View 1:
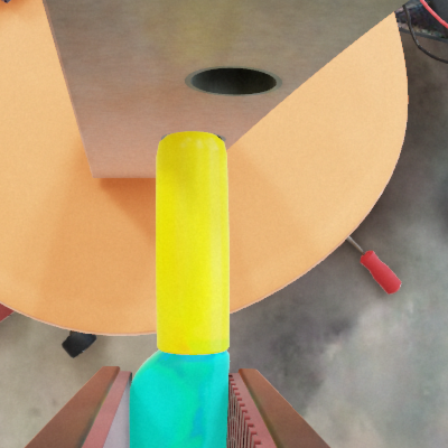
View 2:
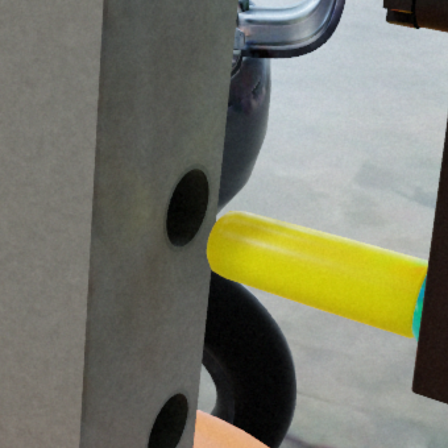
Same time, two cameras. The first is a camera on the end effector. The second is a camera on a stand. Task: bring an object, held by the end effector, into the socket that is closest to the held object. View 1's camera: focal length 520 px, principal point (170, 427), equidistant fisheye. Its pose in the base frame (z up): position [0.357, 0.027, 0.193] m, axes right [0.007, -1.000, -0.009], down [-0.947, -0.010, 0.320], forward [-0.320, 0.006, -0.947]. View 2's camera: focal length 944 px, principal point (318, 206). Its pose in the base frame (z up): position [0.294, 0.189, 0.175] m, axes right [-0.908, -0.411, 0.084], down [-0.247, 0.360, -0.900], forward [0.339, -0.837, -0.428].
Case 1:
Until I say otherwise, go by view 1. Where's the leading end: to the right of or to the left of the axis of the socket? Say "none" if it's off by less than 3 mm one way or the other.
Left
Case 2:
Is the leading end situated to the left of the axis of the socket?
Yes
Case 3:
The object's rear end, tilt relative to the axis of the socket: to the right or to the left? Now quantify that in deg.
1 degree right
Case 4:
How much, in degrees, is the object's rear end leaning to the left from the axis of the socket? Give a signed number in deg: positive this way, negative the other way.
-1
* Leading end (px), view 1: (191, 133)
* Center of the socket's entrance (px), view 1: (233, 82)
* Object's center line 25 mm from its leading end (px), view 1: (192, 242)
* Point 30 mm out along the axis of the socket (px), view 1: (233, 208)
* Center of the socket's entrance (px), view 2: (188, 208)
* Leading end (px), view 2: (216, 238)
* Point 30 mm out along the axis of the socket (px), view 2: (302, 240)
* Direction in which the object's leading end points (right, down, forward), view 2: [-0.91, -0.25, 0.32]
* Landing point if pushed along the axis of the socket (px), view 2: (166, 224)
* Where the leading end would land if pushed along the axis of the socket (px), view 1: (191, 81)
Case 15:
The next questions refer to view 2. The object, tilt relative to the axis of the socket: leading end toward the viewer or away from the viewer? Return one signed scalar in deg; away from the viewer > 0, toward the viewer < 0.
-1
